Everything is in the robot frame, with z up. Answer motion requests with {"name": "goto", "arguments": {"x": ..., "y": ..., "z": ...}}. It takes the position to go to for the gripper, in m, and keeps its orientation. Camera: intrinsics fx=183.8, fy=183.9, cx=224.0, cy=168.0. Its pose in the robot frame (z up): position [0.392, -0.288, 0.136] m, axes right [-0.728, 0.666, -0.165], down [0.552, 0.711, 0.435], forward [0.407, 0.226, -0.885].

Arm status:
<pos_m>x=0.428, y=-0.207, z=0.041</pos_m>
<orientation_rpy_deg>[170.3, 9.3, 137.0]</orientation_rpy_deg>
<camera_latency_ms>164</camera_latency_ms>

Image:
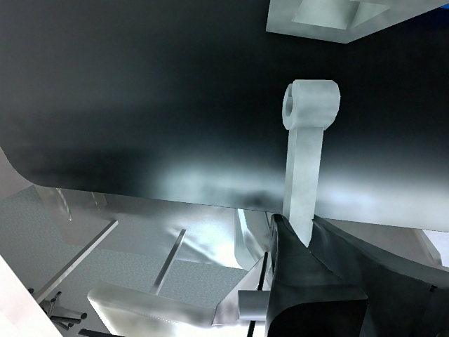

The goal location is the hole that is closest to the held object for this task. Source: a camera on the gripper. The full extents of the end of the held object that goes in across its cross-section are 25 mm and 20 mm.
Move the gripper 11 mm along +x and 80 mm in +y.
{"name": "goto", "arguments": {"x": 0.439, "y": -0.127, "z": 0.041}}
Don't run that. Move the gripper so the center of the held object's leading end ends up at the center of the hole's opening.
{"name": "goto", "arguments": {"x": 0.413, "y": -0.225, "z": 0.060}}
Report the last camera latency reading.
164 ms
